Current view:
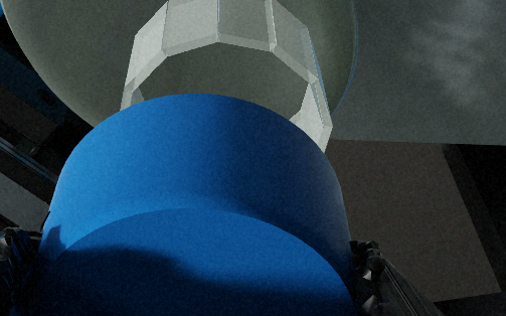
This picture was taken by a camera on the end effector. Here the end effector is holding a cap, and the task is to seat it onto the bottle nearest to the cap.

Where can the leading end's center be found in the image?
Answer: (198, 220)
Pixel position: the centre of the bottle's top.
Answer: (223, 131)
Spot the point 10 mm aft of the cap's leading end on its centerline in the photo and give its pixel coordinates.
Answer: (196, 271)
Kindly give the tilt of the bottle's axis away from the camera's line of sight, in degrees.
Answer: 32.2 degrees
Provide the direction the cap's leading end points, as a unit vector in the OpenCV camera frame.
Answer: [0.02, -0.47, 0.88]
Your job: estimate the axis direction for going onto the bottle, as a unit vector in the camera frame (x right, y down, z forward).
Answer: [0.01, -0.47, 0.88]
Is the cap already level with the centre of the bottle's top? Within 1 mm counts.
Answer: No
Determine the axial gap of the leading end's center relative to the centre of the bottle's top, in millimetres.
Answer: 18.9 mm
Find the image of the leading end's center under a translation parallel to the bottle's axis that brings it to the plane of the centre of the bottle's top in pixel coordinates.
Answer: (201, 141)
